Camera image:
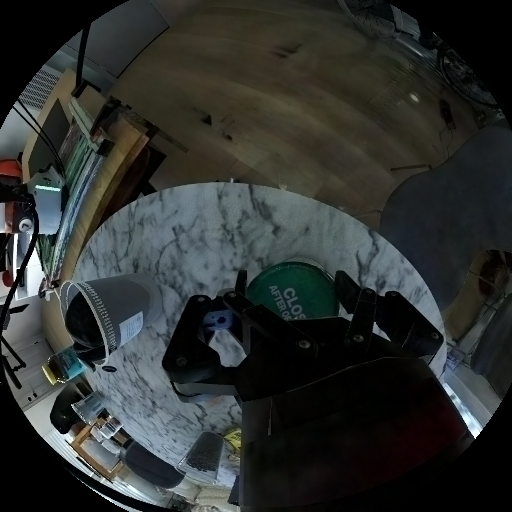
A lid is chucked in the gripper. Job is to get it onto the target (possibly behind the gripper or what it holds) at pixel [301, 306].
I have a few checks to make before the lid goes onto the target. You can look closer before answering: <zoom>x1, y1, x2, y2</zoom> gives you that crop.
<zoom>210, 220, 400, 410</zoom>
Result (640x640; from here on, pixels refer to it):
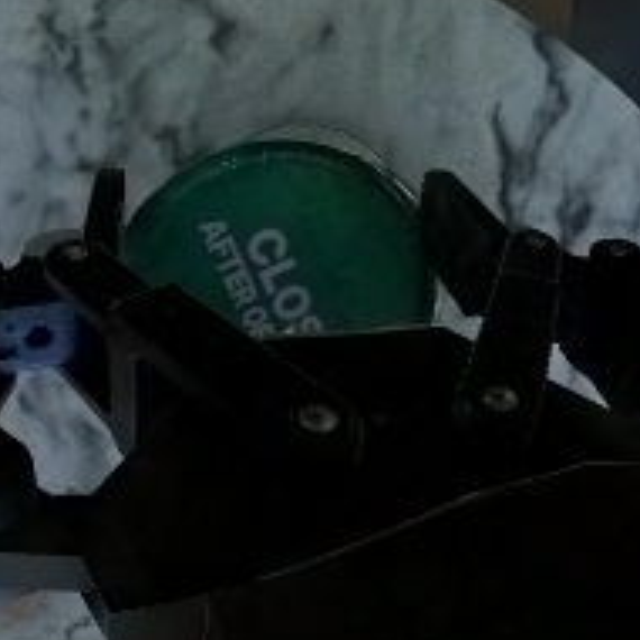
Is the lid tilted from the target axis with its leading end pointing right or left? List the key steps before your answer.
Leading end at (272, 304)
10 mm back along its center line: (279, 317)
If it were straight, that would be at (272, 319)
The difference has a component of 7.6 px right
At about 4.03 px/mm, that's 7.6 / 4.03 = 1.9 mm
Its rear end leans asin(1.9 / 10) = 11° that way, so its leading end points left
=> Left
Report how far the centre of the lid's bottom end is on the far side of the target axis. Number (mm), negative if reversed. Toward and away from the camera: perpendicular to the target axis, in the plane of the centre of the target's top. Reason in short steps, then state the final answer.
Leading end at (272, 304), target at (309, 290)
Gap along the axis ≈ 22.7 mm
Pushed straight on, it lands at (273, 274)
Its miss has a component of 18.1 px closer to the camera
Scale that way ≈ 3.15 px/mm
Offset = 18.1 / 3.15 = 5.7 mm
=> -5.7
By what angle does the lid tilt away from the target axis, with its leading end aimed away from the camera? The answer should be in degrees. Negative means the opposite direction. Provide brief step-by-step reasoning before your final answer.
Leading end at (272, 304)
10 mm back along its center line: (279, 317)
If it were straight, that would be at (272, 319)
The difference has a component of 1.3 px closer to the camera
At about 3.66 px/mm, that's 1.3 / 3.66 = 0.4 mm
Its rear end leans asin(0.4 / 10) = 2° that way, so its leading end points farther from the camera
=> 2
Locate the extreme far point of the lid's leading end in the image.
(279, 445)
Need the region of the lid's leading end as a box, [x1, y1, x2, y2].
[105, 137, 426, 446]
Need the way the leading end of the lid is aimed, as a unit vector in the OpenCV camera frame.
[-0.01, -0.06, 1.00]
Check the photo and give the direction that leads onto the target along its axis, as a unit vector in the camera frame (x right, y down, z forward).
[0.18, -0.12, 0.98]
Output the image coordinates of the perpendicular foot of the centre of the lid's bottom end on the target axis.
(312, 321)
